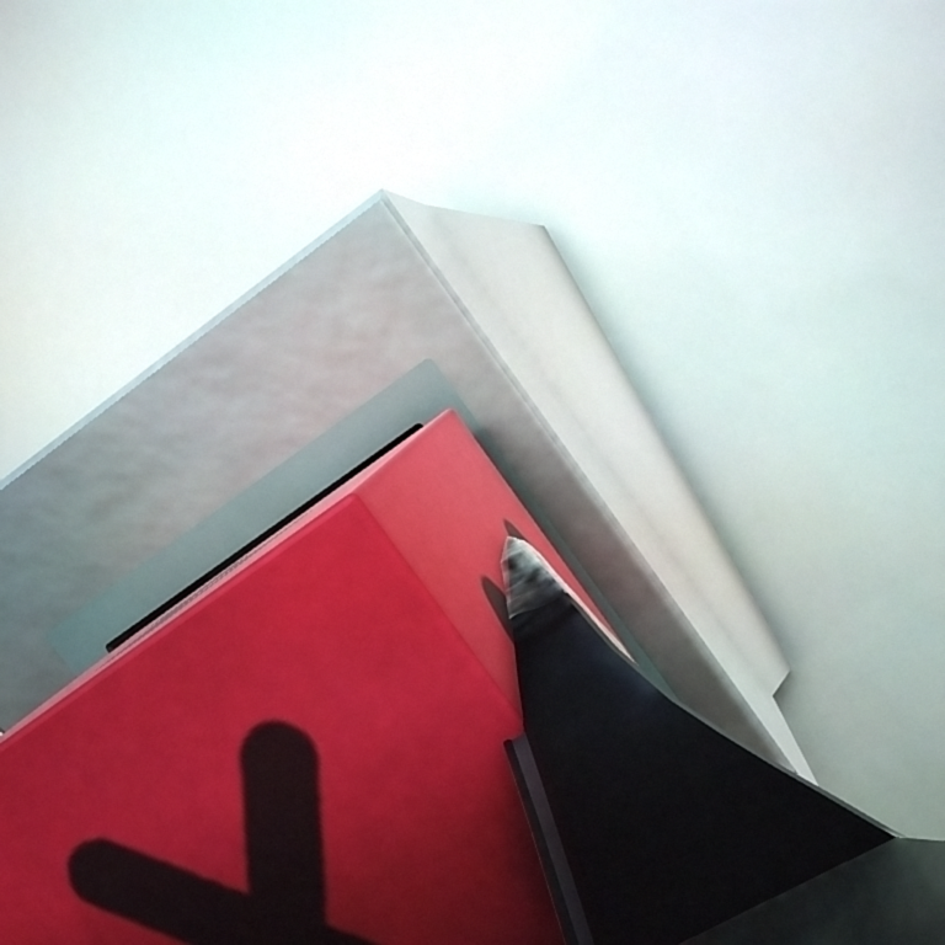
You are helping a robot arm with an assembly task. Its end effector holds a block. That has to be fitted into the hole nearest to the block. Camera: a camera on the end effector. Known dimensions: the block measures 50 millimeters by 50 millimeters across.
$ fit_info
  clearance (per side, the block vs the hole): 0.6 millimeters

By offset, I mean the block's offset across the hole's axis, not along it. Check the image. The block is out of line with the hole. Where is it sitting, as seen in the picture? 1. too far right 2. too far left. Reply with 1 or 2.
1
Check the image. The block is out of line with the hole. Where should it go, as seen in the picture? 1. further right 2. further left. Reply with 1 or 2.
2
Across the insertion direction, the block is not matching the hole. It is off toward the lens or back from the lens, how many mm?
Toward the lens, 4.6 mm.
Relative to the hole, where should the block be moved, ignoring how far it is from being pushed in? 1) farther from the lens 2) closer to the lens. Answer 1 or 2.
1
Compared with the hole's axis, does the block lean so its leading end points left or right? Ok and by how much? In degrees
right, 3°
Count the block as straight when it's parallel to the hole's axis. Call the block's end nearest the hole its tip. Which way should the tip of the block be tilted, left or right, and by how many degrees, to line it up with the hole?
Left, 3 degrees
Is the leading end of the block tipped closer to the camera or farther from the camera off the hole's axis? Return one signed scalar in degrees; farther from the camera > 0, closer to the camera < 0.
1
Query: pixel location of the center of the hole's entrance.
(378,695)
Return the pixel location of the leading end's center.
(408,689)
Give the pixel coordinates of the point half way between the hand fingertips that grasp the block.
(342,697)
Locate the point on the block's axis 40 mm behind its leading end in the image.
(324,872)
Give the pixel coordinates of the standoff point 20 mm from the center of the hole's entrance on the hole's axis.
(349,773)
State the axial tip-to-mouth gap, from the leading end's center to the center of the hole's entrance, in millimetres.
5.3 mm
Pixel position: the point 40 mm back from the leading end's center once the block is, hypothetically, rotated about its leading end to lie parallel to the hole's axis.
(348,888)
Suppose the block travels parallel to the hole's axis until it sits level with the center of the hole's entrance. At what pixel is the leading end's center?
(413,672)
